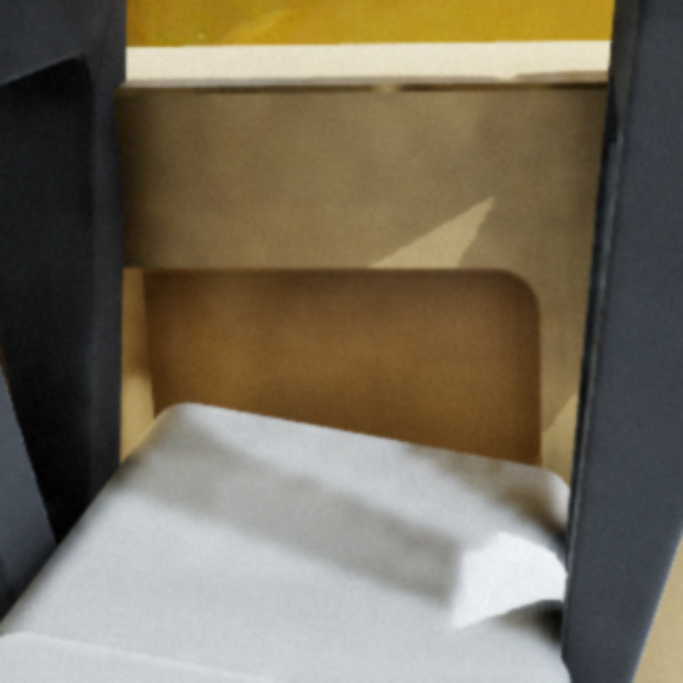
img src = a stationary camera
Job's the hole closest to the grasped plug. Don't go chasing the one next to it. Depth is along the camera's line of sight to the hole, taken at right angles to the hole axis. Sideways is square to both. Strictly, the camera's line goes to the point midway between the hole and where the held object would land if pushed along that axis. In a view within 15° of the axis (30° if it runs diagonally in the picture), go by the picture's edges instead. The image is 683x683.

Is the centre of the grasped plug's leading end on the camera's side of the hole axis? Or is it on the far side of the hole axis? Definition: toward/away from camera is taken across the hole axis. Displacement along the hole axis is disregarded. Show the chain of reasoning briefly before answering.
Leading end at (347, 555), hole at (309, 414)
Gap along the axis ≈ 1.4 mm
Pushed straight in, it lands at (349, 549)
Its miss has a component of 110.7 px away from the camera
Scale that way ≈ 8.84 px/mm
Offset = 110.7 / 8.84 = 12.5 mm
=> Far side
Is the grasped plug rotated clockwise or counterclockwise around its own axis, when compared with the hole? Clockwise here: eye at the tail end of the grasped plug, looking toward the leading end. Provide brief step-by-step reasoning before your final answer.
Across its leading end, its midline runs from (142, 516) to (555, 594)
Matched to the hole, that would run from (141, 552) to (559, 558)
So it's rolled about 11° clockwise
=> Clockwise
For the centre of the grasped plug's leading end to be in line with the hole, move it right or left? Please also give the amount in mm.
Left, 9.0 mm
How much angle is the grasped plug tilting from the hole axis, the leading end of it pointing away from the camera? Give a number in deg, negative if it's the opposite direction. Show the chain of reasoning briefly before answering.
Leading end at (347, 555)
20 mm back along its center line: (315, 650)
If it were straight, that would be at (315, 653)
The difference has a component of 3.5 px towards the camera
At about 9.68 px/mm, that's 3.5 / 9.68 = 0.4 mm
Its tail end leans asin(0.4 / 20) = 1° that way, so its leading end points away from the camera
=> 1
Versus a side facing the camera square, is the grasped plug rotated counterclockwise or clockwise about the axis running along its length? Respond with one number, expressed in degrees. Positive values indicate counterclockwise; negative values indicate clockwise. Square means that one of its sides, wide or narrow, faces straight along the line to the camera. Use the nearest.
9
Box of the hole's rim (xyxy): [71, 267, 542, 558]
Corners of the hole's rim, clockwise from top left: (71, 267), (539, 267), (542, 558), (97, 550)
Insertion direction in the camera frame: [0.09, -0.27, 0.96]
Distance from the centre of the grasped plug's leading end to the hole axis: 15.4 mm
